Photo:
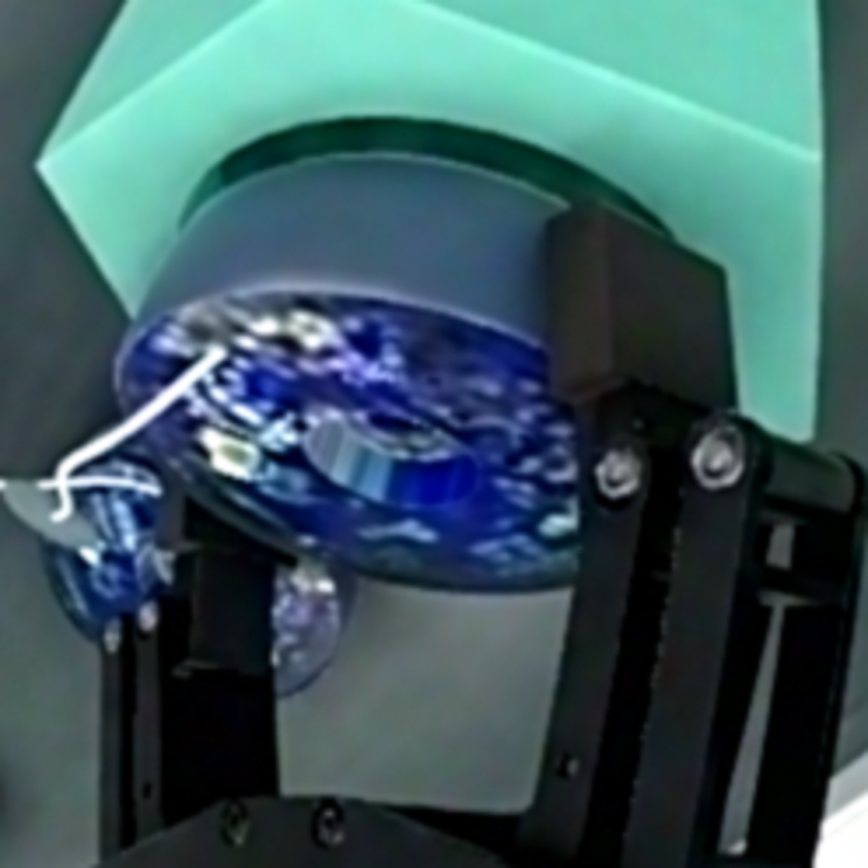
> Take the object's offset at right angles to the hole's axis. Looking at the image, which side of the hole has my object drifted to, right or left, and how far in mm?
Left, 1 mm
